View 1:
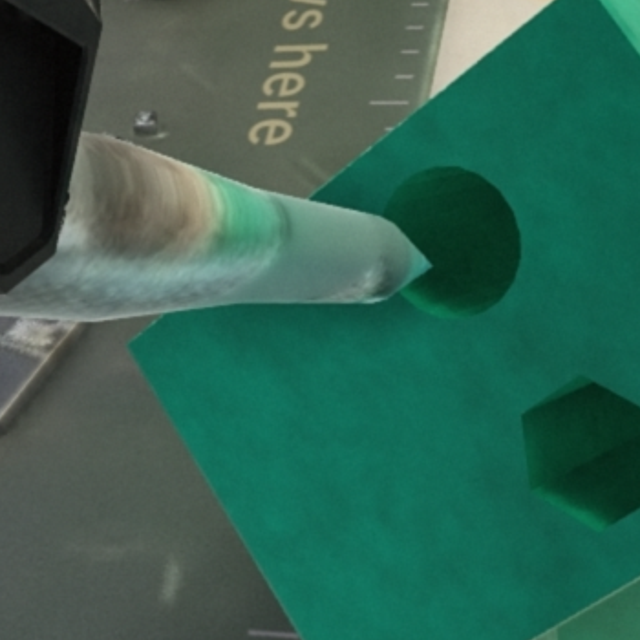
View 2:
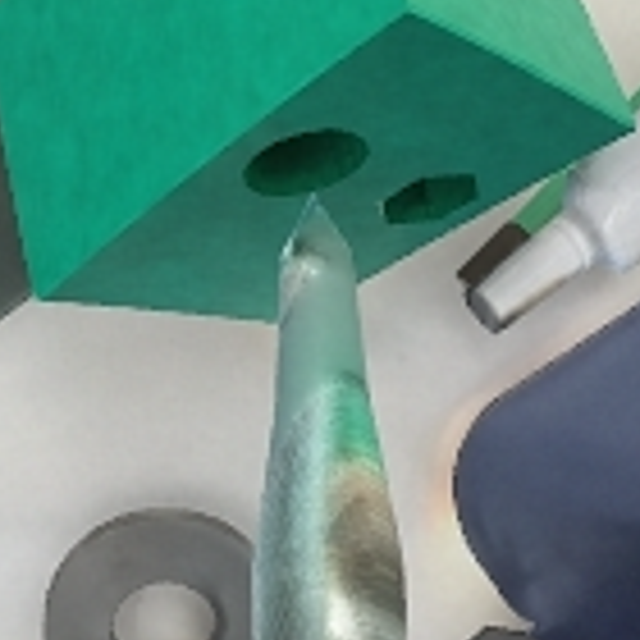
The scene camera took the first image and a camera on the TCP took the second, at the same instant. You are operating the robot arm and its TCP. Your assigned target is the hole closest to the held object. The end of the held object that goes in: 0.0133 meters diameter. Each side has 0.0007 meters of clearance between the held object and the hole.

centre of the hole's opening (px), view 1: (448, 242)
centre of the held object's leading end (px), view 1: (433, 265)
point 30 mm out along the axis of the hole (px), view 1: (289, 283)
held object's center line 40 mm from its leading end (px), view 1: (131, 232)
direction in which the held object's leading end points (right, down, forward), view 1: [0.75, 0.12, 0.65]
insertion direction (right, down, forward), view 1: [0.61, -0.07, 0.79]
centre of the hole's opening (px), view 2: (306, 164)
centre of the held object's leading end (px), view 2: (313, 193)
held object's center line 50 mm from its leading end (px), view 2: (330, 617)
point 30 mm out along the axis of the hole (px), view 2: (378, 405)
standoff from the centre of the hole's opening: 2.9 mm
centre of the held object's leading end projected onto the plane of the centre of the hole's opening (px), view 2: (306, 172)
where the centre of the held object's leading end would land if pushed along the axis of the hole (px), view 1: (446, 262)
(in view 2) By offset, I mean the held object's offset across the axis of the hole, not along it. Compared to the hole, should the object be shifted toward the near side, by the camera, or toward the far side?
Toward the near side, 1.9 mm.
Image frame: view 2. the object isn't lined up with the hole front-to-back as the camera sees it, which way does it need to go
forward, toward the camera
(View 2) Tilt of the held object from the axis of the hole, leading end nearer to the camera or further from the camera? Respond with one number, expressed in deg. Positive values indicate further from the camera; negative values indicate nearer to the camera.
10.3
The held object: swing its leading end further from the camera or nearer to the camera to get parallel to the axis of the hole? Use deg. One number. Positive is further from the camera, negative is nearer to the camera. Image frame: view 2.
-10.3
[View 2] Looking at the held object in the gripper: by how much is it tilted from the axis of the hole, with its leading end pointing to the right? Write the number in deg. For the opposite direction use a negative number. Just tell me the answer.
11.2
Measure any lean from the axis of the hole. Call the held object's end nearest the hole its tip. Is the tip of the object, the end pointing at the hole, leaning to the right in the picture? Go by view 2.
Yes
